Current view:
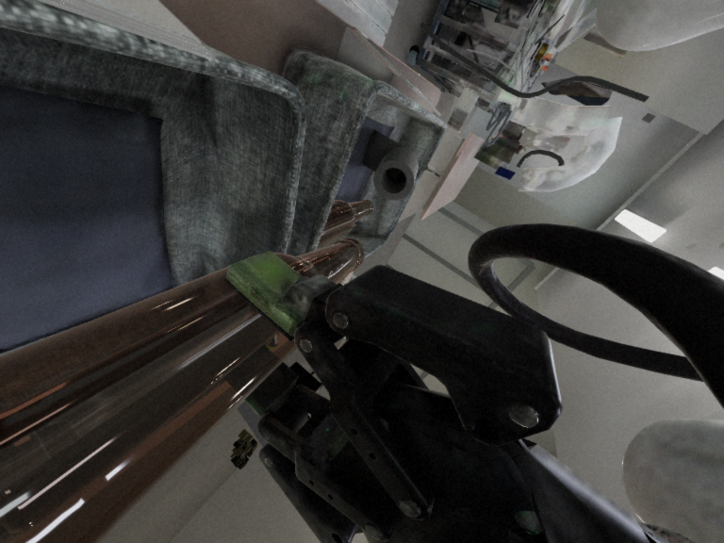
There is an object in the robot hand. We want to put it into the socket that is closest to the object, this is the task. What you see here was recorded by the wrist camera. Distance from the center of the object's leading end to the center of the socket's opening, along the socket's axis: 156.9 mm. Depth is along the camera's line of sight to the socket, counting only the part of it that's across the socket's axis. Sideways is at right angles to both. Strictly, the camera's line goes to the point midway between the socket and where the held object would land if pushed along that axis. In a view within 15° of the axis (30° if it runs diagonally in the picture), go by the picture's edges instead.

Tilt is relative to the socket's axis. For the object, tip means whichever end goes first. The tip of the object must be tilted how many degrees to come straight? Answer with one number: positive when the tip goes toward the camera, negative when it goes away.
+12°
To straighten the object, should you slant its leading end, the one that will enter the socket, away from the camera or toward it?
toward
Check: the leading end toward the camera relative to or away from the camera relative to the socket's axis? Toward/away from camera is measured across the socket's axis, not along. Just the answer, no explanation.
away
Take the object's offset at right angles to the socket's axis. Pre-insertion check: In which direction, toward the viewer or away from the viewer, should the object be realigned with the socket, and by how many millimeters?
Toward the viewer, 6.1 mm
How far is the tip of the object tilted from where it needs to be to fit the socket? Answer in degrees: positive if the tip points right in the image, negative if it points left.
+15°
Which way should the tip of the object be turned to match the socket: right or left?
Left
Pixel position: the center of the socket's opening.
[393, 181]
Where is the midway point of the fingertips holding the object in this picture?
[235, 307]
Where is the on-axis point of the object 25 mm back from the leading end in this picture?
[337, 261]
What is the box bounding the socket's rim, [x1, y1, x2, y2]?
[380, 167, 406, 193]
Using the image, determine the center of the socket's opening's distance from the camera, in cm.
35.3 cm
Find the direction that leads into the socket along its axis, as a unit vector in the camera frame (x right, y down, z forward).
[0.25, -0.62, 0.74]
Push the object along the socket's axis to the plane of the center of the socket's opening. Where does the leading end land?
[385, 182]
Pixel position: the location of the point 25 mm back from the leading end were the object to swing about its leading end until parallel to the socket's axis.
[342, 270]
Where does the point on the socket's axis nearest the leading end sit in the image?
[363, 251]
